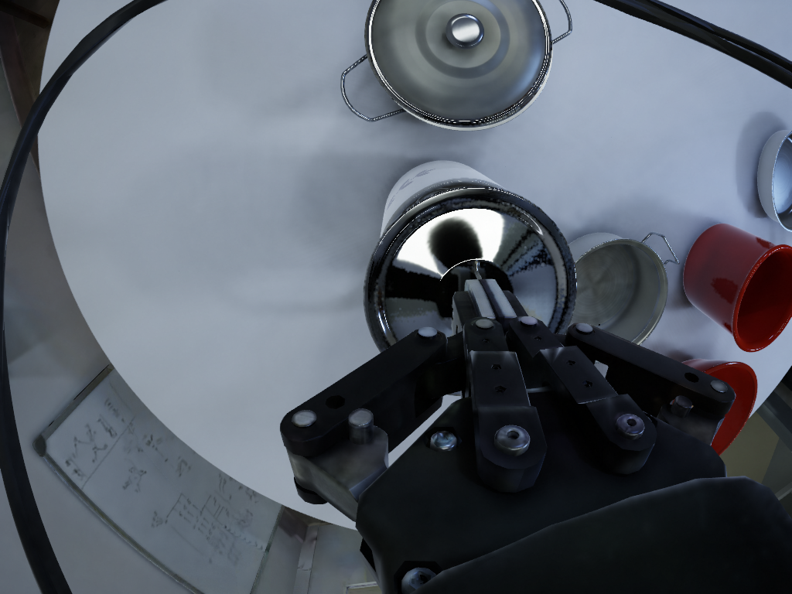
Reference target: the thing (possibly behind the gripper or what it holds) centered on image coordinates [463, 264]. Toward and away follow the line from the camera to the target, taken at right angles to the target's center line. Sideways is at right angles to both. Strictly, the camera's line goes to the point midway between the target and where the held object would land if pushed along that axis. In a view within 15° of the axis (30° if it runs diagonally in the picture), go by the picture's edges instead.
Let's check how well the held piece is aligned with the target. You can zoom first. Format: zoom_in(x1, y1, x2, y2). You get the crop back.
zoom_in(270, 60, 600, 390)
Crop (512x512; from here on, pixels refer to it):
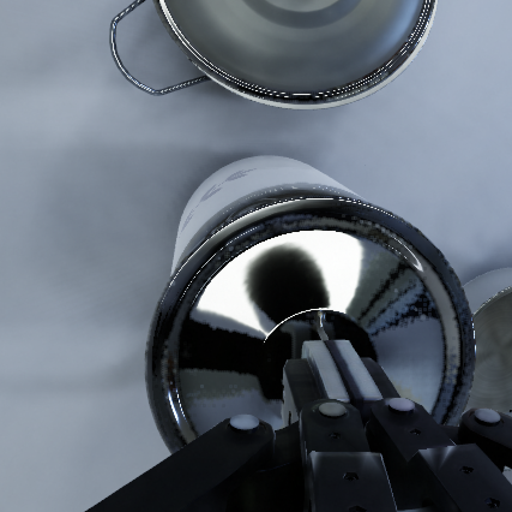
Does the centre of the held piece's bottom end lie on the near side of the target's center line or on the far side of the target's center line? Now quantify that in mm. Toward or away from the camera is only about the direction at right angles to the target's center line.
12 mm to the far side
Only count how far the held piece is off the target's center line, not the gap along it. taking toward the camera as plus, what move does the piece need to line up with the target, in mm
+12 mm
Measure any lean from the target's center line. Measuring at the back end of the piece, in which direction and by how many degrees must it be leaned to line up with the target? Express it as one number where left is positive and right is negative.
+3.7°
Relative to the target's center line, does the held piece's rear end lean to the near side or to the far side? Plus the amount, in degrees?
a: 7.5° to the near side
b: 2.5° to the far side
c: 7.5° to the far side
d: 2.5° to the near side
a
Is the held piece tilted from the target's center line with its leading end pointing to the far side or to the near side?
far side
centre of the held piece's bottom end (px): (316, 368)
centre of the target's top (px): (300, 317)
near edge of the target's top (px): (245, 194)
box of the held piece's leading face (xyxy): [170, 221, 450, 497]
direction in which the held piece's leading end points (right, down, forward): [0.01, -0.27, 0.96]
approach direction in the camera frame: [0.01, -0.41, 0.91]
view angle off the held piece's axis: 19.2°
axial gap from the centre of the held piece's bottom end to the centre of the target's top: 12 mm
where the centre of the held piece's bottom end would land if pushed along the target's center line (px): (310, 352)
